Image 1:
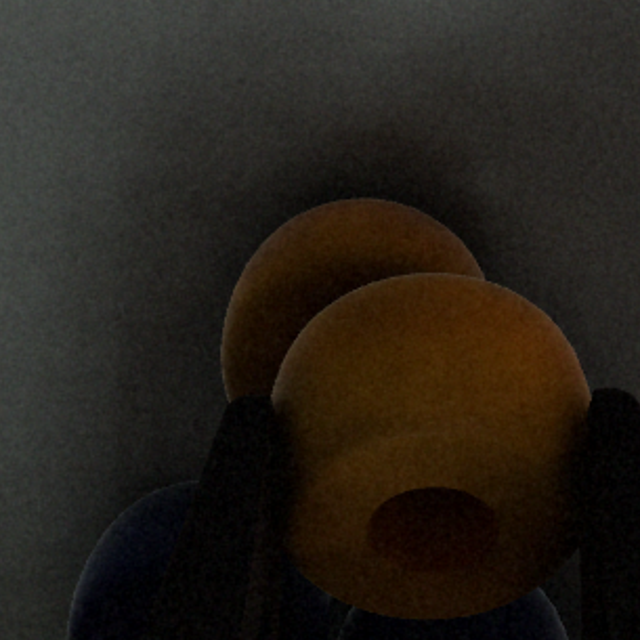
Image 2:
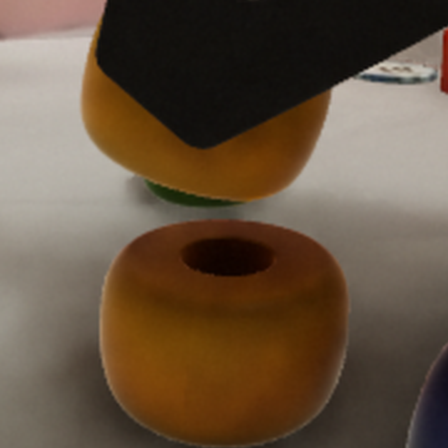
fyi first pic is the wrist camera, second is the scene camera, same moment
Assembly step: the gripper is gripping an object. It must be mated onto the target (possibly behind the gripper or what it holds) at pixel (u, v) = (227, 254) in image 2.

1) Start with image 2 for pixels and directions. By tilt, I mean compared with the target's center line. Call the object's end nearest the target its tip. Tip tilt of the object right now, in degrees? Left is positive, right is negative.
+15°
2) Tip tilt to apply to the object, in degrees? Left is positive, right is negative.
-15°
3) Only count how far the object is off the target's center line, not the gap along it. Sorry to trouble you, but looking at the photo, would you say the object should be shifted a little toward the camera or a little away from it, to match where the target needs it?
toward
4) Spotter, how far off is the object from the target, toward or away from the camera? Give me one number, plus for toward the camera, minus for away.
-8.7 mm
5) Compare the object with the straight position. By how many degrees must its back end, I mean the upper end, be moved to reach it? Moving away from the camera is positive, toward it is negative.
+2°
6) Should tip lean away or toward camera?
toward
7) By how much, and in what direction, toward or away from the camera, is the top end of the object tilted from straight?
2° toward the camera
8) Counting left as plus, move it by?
-5.3 mm
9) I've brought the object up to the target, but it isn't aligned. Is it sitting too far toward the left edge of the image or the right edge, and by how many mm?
The left edge, 5.3 mm
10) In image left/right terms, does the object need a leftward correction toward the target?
No
